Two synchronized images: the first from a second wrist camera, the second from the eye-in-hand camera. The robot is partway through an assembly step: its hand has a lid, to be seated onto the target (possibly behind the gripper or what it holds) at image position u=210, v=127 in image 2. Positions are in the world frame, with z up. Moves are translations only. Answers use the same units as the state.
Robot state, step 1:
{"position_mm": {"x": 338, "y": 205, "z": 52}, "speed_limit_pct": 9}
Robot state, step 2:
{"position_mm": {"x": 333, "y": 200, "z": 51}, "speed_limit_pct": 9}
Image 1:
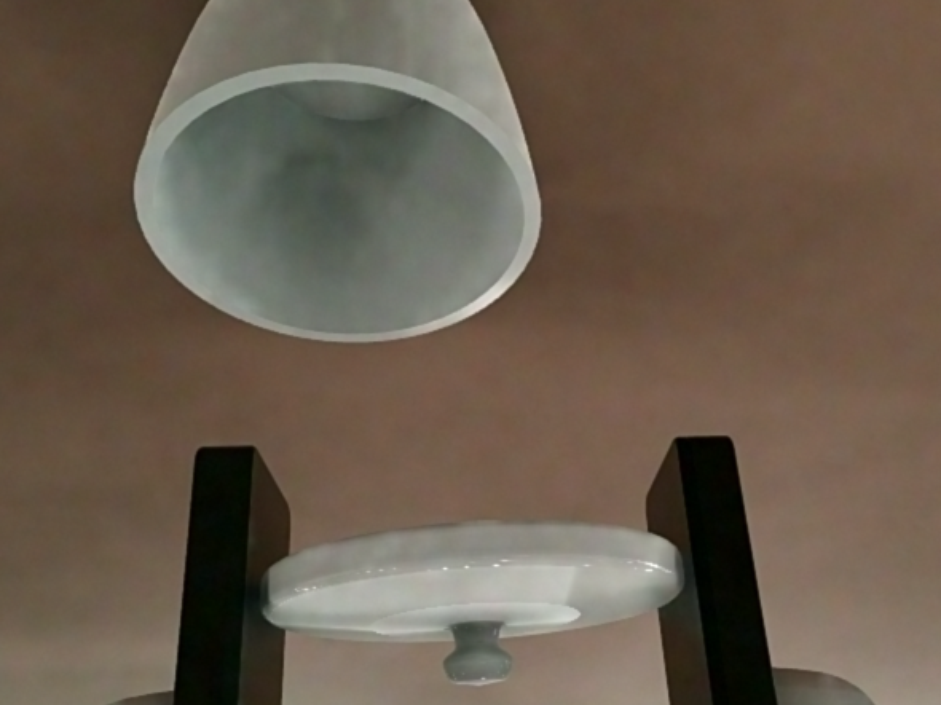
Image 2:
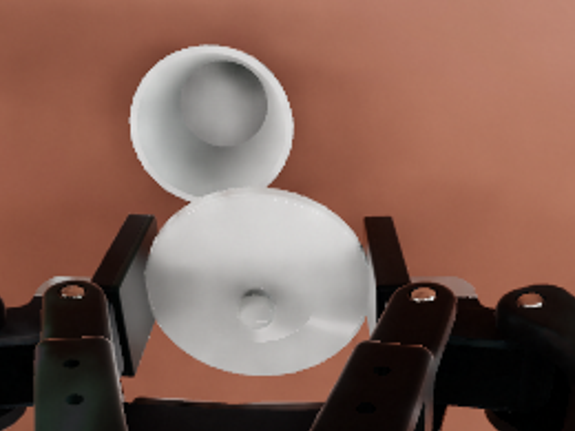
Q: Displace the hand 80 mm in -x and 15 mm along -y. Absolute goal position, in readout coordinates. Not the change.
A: {"x": 253, "y": 185, "z": 51}
